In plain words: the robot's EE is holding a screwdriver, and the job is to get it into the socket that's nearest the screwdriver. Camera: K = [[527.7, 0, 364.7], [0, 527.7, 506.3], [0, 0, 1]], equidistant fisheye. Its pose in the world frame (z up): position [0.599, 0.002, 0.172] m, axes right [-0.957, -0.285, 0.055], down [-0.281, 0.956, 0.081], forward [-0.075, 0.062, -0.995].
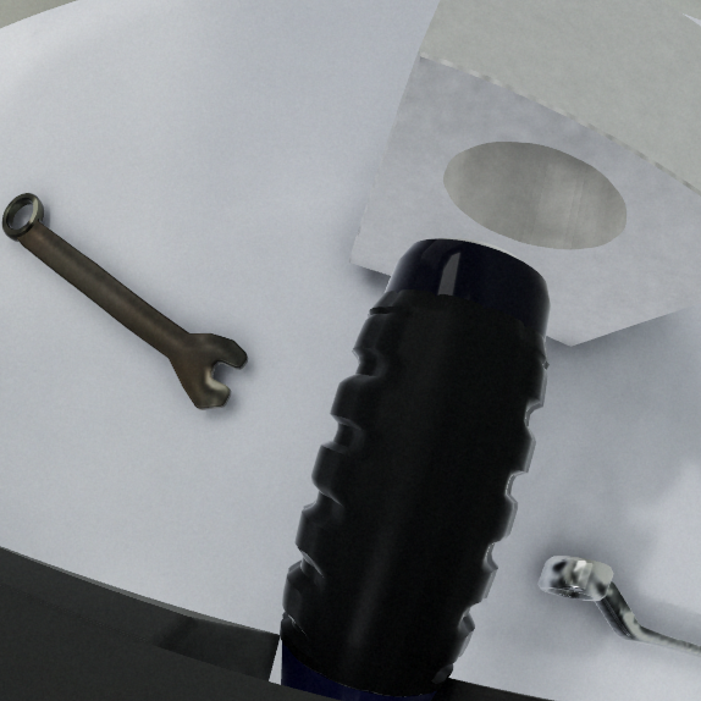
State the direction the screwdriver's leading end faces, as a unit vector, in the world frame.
[0.01, -1.00, 0.09]
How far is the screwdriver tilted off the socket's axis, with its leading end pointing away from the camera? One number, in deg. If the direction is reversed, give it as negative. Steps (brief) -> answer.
If it were straight, the screwdriver would be seen about 64° from end-on
It's seen about 69° from end-on
Its tail end leans 69 - 64 = 5° away from the camera, so its leading end points toward the camera
Final answer: -5
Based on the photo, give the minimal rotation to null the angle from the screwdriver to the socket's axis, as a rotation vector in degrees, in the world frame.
[5, 0, -1]
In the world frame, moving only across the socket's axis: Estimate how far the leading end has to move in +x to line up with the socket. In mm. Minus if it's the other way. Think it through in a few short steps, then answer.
Move right ≈ 7.1 mm, along [-0.98, 0.00, 0.20]
Move away from the camera ≈ 11.3 mm, along [-0.20, 0.00, -0.98]
x: 7.1 × -0.98 + 11.3 × -0.2 = -9.2 mm
Final answer: -9.2
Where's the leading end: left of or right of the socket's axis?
Left
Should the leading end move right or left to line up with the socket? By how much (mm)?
Right, 7.1 mm
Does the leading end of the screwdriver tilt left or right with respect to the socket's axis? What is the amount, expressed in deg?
0°
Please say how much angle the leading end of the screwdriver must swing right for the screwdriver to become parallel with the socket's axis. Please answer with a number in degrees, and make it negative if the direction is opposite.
0
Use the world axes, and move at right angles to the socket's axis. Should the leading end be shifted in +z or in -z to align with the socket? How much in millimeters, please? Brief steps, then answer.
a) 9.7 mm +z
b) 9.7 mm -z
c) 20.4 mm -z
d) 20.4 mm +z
Move right ≈ 7.1 mm, along [-0.98, 0.00, 0.20]
Move away from the camera ≈ 11.3 mm, along [-0.20, 0.00, -0.98]
z: 7.1 × 0.2 + 11.3 × -0.98 = -9.7 mm
Final answer: b
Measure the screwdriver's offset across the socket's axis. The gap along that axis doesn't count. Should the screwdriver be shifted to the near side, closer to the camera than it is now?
No
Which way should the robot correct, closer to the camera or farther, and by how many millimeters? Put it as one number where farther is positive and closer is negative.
+11.3 mm
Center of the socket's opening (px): (534, 201)
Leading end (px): (481, 256)
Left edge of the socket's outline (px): (442, 178)
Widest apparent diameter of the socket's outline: 189 px
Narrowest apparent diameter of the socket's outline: 99 px
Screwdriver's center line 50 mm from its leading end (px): (402, 529)
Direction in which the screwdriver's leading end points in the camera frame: [0.28, -0.95, -0.15]
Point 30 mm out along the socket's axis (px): (503, 327)
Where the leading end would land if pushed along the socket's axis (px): (506, 162)
